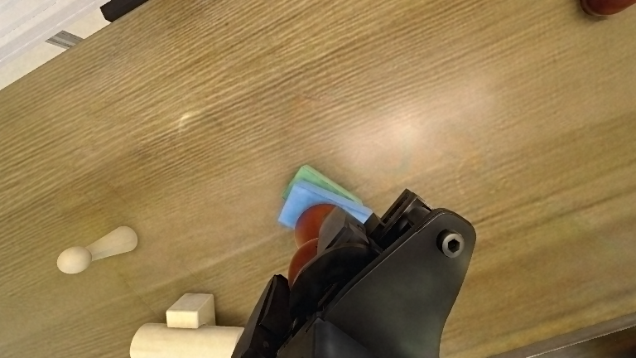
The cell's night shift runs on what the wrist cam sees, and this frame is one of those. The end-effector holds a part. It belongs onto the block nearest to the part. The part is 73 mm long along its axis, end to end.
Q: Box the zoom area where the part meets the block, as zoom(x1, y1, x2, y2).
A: zoom(230, 120, 420, 310)
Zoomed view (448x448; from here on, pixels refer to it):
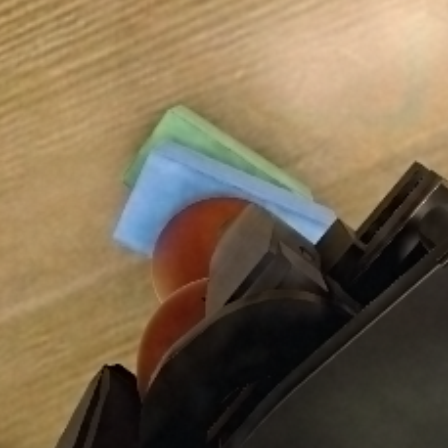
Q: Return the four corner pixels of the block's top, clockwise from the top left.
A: (145, 148), (346, 234), (304, 326), (108, 241)
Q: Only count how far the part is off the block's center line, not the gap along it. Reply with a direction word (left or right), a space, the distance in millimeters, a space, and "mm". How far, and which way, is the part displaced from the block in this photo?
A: right 1.7 mm
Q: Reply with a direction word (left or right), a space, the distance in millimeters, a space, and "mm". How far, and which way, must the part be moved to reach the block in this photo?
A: left 1.7 mm
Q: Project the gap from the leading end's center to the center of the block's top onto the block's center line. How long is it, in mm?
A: 6.1 mm
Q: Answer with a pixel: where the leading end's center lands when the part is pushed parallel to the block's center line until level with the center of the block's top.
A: (226, 260)
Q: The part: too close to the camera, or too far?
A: Too far
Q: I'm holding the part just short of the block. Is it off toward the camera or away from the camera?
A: It's off away from the camera.
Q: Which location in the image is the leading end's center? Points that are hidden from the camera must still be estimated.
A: (224, 266)
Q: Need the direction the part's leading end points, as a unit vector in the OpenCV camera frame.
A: [0.03, -0.12, 0.99]
